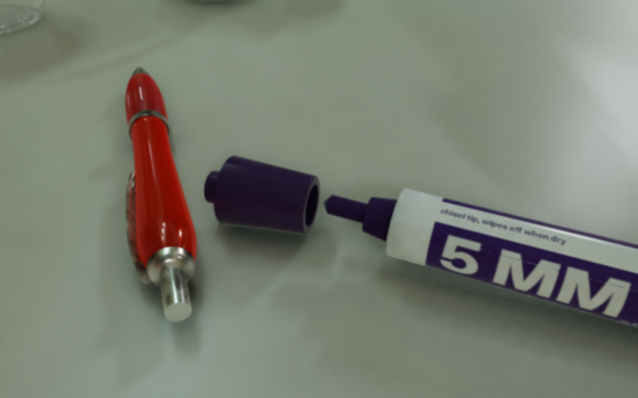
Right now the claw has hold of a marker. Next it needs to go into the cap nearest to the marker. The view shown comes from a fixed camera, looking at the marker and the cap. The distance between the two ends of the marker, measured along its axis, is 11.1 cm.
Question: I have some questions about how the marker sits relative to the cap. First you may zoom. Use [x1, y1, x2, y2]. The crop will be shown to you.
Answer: [280, 100, 440, 260]
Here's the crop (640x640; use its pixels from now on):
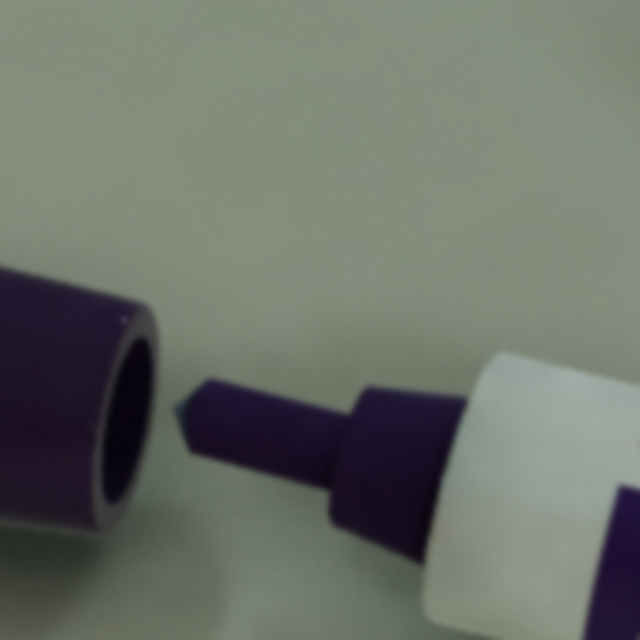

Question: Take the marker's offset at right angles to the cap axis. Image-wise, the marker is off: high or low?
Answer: High

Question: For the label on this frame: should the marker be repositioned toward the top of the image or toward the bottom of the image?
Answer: Bottom

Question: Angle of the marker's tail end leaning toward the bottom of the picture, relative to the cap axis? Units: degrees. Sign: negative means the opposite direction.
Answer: +4

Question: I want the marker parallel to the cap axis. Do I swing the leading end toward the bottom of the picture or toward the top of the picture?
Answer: down

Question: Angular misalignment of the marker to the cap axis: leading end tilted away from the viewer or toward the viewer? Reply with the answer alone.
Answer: away

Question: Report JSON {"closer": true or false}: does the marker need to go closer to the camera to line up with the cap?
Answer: {"closer": false}

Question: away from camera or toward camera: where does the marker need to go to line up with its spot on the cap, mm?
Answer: away from camera, 4 mm

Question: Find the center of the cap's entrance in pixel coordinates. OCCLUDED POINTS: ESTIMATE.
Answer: [127, 420]

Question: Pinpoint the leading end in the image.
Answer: [172, 408]

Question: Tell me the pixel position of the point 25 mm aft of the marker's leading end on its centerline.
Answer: [557, 510]

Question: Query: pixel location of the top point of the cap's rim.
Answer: [143, 336]

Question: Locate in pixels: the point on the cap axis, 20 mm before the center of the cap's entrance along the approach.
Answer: [429, 477]

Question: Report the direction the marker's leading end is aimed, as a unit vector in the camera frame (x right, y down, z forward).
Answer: [-0.93, -0.25, 0.29]

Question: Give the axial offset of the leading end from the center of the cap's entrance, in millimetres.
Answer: 4 mm

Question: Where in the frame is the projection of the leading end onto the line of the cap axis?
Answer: [180, 430]

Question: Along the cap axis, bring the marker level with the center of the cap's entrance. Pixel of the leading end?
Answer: [118, 398]

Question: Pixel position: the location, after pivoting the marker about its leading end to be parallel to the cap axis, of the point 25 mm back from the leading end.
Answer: [566, 481]

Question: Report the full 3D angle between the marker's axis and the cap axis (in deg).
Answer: 5°
